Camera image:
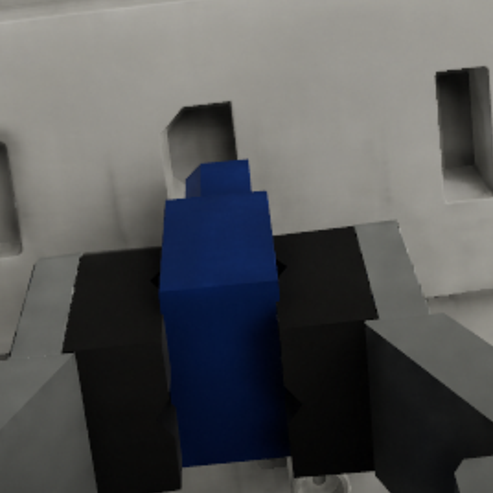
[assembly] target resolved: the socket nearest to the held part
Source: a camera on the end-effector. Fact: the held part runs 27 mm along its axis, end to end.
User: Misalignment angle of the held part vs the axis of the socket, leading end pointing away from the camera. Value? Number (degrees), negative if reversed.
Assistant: -4
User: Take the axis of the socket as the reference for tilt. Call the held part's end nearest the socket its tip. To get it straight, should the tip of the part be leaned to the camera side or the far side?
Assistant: Lean it 4° to the far side.
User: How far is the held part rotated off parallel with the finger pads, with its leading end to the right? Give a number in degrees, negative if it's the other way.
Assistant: 0
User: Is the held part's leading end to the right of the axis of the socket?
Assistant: yes
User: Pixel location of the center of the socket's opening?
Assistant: [201, 169]
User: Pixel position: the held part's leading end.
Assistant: [221, 219]
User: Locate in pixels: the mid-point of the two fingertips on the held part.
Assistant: [224, 281]
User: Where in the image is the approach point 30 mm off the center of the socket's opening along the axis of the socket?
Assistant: [204, 300]
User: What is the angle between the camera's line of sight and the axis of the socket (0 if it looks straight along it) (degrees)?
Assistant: 26 deg
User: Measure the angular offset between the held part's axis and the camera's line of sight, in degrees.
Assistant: 34 deg
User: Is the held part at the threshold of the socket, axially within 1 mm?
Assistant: no
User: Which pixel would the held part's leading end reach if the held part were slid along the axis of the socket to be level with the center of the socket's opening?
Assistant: [219, 182]
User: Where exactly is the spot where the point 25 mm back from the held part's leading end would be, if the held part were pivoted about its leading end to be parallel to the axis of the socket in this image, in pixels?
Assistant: [229, 347]
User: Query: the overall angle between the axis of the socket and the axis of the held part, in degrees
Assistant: 4 deg
